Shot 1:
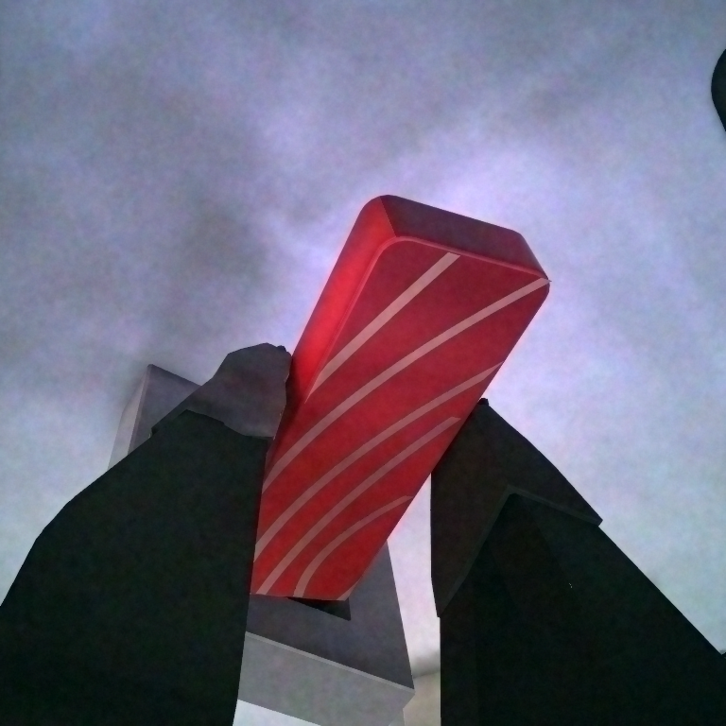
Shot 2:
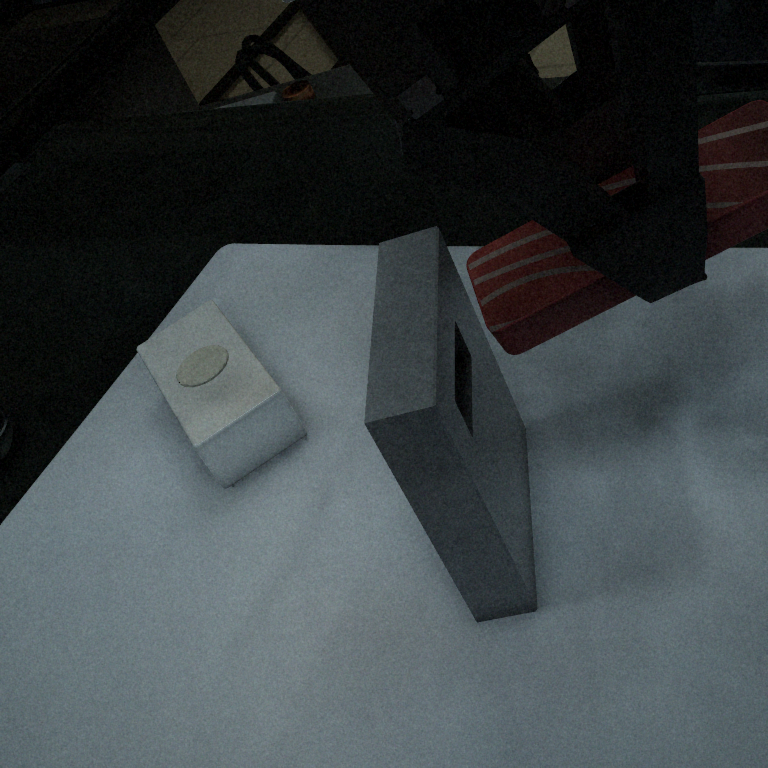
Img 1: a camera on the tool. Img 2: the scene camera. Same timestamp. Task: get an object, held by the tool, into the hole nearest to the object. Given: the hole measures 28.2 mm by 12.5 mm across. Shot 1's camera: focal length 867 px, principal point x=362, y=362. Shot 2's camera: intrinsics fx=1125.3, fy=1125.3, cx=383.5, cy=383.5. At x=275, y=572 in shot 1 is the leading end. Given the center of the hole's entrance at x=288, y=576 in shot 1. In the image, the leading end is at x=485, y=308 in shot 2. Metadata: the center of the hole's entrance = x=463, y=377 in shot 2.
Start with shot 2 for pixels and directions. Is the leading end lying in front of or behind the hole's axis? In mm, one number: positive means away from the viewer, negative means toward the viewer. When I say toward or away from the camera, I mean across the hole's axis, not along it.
-1.4

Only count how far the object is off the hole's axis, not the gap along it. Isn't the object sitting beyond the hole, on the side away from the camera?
No

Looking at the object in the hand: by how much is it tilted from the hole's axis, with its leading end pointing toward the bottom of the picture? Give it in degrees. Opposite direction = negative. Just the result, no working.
12

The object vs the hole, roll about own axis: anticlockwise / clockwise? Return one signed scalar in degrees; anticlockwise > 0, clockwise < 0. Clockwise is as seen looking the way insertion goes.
10

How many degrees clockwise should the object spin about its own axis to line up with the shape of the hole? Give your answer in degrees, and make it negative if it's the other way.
10

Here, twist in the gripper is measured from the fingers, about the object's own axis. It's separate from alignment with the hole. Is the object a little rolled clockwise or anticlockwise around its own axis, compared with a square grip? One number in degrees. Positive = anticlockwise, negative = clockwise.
11
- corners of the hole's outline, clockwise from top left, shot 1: x=225, y=531, x=346, y=577, x=351, y=621, x=223, y=574
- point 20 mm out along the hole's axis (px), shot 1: x=339, y=505
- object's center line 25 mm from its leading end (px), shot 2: x=582, y=257
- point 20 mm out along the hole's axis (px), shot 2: x=546, y=356
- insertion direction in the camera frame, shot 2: [-0.93, 0.24, 0.28]
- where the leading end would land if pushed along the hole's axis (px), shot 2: x=446, y=318
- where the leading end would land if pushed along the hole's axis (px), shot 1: x=251, y=607

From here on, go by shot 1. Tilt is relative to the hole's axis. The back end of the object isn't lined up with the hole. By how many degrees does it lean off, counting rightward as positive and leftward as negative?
-4°

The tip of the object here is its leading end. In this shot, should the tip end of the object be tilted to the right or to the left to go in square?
It should be tilted to the left.
